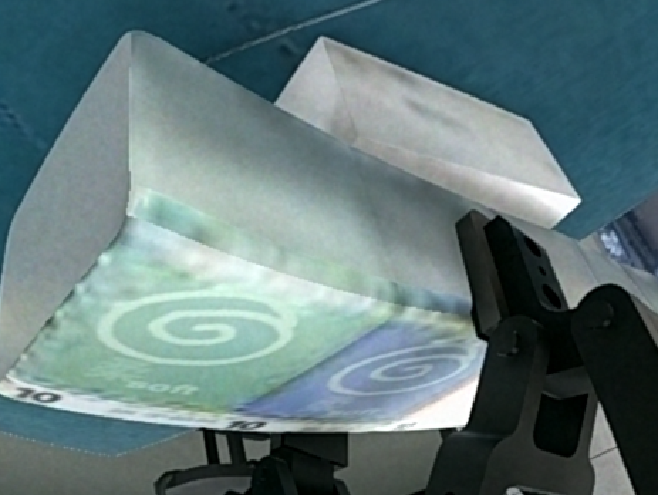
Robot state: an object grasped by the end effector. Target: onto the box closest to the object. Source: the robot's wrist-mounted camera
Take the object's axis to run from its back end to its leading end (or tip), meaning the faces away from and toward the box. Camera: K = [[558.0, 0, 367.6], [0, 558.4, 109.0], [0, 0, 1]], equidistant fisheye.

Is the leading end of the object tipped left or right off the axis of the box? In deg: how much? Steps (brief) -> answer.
Leading end at [453, 272]
30 mm back along its center line: [485, 346]
If it were straight, that would be at [485, 346]
The difference has a component of 0.8 px left
At about 3.08 px/mm, that's 0.8 / 3.08 = 0.3 mm
Its back end leans asin(0.3 / 30) = 1° that way, so its leading end points right
So: 1° right
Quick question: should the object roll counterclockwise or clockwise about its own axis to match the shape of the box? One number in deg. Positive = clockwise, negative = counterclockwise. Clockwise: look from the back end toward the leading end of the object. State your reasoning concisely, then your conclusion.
Across its leading end, its midline runs from [384, 321] to [532, 212]
Matched to the box, that would run from [394, 322] to [524, 208]
So it's rolled about 9° clockwise
So: -9
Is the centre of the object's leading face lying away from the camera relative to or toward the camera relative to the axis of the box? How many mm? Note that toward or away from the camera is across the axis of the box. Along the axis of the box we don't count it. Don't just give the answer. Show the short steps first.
Leading end at [453, 272], box at [445, 225]
Gap along the axis ≈ 26.6 mm
Pushed straight on, it lands at [428, 213]
Its miss has a component of 17.2 px toward the camera
Scale that way ≈ 1.33 px/mm
Offset = 17.2 / 1.33 = 12.9 mm
So: 12.9 mm toward
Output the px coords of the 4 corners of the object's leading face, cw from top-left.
[126, 15], [651, 270], [547, 341], [6, 230]
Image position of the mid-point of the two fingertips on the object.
[392, 303]
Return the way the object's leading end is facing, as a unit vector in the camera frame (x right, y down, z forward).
[-0.26, -0.66, 0.70]
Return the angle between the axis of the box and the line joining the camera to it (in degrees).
60
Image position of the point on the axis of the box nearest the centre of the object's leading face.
[470, 281]
